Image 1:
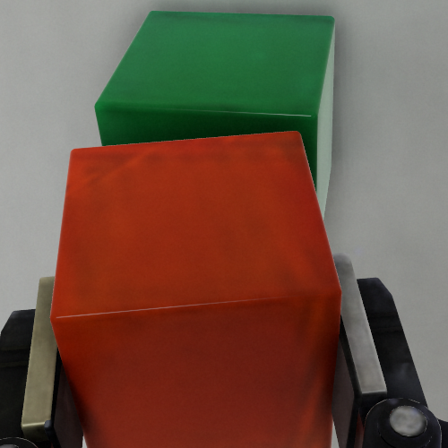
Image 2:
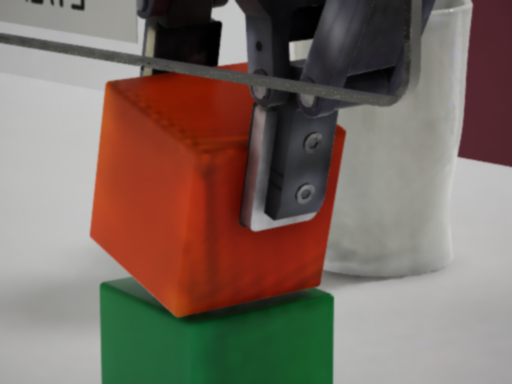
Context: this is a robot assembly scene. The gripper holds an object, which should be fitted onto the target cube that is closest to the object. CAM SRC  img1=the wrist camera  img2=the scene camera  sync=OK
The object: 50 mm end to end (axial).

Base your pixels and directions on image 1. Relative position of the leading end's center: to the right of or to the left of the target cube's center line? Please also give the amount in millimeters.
1.6 mm left
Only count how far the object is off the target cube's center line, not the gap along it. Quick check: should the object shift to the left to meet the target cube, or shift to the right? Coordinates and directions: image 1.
It should shift to the right.
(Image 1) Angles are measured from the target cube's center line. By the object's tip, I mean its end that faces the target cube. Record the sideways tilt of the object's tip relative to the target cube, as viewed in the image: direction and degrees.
Left, 14°
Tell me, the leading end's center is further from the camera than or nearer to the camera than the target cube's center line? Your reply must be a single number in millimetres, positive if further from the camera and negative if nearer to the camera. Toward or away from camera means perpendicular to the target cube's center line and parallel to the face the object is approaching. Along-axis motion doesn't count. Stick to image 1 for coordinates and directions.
+3.0
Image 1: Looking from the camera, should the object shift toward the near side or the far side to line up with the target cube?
Near side
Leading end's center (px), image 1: (194, 224)
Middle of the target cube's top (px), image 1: (210, 198)
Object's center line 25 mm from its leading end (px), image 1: (200, 301)
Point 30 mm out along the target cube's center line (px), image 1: (182, 285)
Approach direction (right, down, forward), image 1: [0.16, -0.65, 0.75]
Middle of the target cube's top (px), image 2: (215, 287)
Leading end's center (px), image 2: (203, 262)
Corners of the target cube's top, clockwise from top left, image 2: (96, 281), (235, 255), (337, 293), (193, 324)
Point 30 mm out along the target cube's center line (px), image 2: (214, 186)
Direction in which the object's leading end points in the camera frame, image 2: [-0.13, 0.89, 0.44]
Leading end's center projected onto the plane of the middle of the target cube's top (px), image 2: (204, 286)
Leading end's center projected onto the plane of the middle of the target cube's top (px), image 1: (200, 205)
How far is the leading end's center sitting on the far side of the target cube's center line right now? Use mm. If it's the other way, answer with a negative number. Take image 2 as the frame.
+0.8
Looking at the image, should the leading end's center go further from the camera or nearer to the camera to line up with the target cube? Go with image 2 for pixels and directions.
Nearer
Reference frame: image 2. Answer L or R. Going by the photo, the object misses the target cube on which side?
L
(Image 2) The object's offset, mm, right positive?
-3.3 mm
